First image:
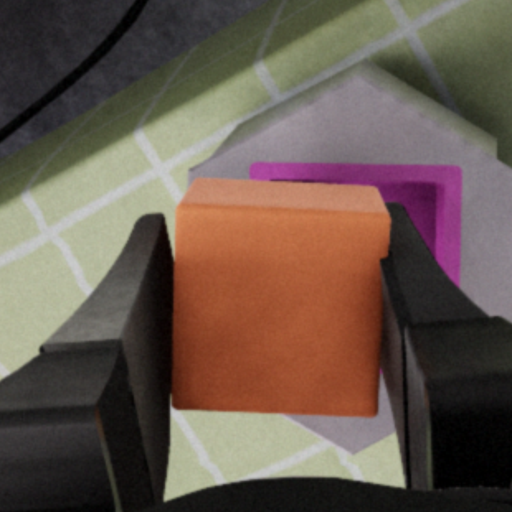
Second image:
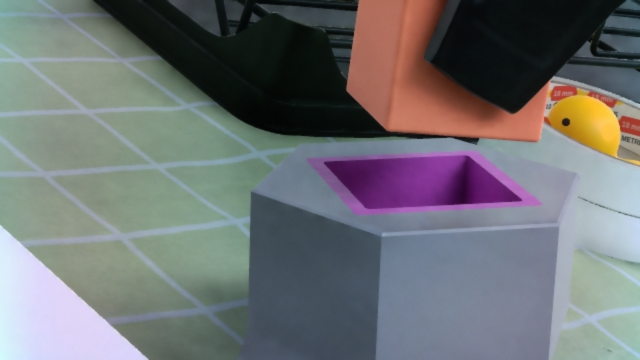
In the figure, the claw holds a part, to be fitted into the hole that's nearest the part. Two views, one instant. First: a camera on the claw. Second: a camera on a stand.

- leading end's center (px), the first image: (282, 270)
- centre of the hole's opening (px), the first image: (354, 269)
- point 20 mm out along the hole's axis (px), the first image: (360, 279)
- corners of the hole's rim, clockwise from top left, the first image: (266, 179), (446, 182), (440, 357), (264, 355)
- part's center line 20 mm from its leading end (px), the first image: (281, 293)
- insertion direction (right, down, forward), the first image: [-0.04, -0.13, 0.99]
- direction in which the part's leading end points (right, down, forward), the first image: [-0.04, -0.23, 0.97]
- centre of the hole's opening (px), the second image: (420, 180)
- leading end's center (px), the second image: (439, 117)
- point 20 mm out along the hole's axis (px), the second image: (424, 98)
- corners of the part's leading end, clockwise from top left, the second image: (344, 92), (487, 103), (541, 144), (385, 132)
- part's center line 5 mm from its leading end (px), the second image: (443, 95)
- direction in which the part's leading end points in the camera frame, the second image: [-0.13, 0.95, 0.27]
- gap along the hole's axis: 19.4 mm
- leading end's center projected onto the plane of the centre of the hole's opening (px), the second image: (434, 200)
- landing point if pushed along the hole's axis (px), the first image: (283, 261)
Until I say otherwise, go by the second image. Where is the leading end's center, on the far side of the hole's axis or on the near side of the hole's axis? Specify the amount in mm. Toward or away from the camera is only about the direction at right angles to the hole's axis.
near side, 14.6 mm
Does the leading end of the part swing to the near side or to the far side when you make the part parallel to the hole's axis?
far side
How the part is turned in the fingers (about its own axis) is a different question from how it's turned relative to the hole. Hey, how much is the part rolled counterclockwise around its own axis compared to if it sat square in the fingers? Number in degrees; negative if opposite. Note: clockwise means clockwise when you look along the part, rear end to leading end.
-7
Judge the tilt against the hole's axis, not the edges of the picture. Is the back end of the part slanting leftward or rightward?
It slants rightward.
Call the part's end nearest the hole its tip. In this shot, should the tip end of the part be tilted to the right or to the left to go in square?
It should be tilted to the right.
